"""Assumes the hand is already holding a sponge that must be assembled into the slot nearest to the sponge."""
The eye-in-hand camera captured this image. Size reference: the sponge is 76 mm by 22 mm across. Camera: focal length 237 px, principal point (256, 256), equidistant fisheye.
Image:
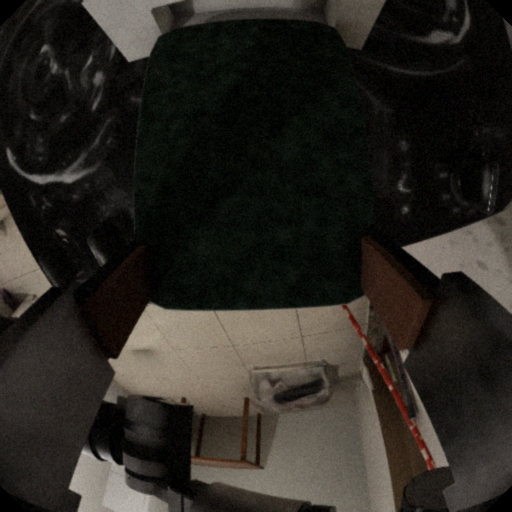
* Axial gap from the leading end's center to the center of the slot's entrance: 7 mm
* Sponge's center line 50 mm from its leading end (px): (250, 128)

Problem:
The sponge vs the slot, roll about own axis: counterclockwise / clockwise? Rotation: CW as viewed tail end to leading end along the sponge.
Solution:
Clockwise

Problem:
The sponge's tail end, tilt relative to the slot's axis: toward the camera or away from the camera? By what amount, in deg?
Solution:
Away, 2 deg

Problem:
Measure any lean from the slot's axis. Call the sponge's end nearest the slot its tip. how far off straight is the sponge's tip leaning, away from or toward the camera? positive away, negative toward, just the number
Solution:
-2°
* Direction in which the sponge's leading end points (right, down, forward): [-0.03, -0.99, -0.10]

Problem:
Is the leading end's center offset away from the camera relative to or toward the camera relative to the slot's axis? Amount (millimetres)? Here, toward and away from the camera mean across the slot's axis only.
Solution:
Away, 8 mm

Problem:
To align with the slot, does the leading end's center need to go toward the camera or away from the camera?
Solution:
Toward
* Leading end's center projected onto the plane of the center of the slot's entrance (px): (247, 24)
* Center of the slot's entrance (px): (245, 12)

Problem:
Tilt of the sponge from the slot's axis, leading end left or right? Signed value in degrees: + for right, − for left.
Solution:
-2

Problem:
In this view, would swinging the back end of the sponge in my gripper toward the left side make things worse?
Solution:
No
